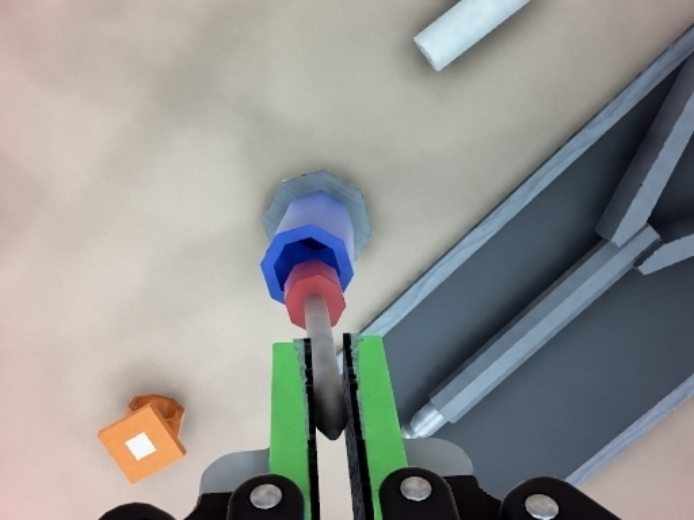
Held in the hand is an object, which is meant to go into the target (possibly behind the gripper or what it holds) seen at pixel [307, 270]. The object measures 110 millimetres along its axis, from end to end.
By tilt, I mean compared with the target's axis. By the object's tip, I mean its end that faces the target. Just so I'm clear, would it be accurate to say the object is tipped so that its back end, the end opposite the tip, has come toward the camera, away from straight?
Yes

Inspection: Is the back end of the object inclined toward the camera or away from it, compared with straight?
The back end is inclined 2° toward the camera.

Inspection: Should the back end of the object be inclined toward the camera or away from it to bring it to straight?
The back end should be inclined 2° away from the camera.

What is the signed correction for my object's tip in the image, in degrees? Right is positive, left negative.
5°

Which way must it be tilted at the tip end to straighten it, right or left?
right

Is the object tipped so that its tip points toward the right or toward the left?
Its tip points toward the left.

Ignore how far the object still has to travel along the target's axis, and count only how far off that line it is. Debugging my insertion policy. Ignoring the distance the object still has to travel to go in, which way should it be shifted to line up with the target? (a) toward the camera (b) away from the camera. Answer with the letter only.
a

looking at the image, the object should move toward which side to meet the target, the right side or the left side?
the left side

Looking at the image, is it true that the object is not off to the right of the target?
No
